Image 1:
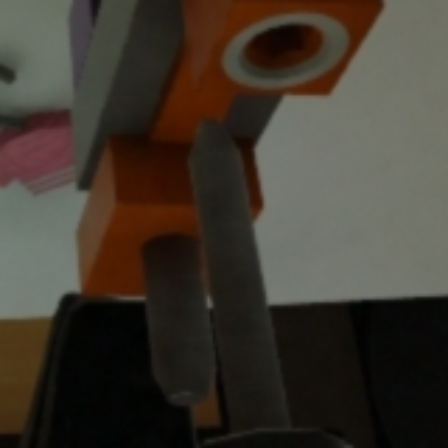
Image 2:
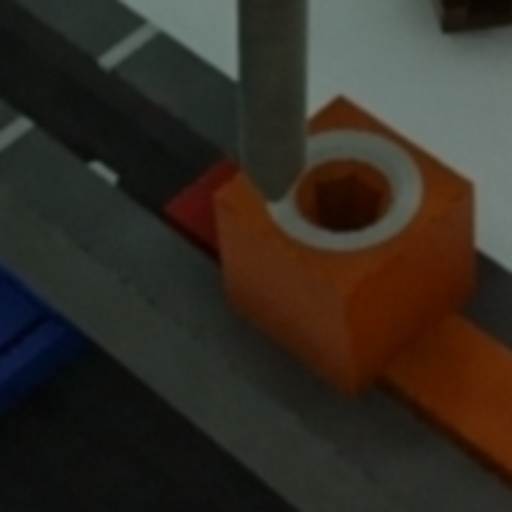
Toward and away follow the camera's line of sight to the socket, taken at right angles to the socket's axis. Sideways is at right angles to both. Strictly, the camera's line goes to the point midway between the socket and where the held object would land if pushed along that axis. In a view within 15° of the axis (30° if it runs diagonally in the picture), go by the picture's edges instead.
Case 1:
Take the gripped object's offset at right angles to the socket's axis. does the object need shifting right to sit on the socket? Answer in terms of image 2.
yes

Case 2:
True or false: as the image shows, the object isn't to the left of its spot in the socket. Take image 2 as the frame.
False

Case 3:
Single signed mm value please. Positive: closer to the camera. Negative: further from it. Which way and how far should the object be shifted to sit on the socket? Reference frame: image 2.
-8.1

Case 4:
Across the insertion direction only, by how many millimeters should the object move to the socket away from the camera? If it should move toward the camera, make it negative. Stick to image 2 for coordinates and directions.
+8.1 mm

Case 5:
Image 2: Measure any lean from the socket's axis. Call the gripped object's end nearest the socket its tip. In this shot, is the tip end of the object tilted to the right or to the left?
It's tilted to the left.

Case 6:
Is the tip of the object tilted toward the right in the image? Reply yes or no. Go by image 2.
no
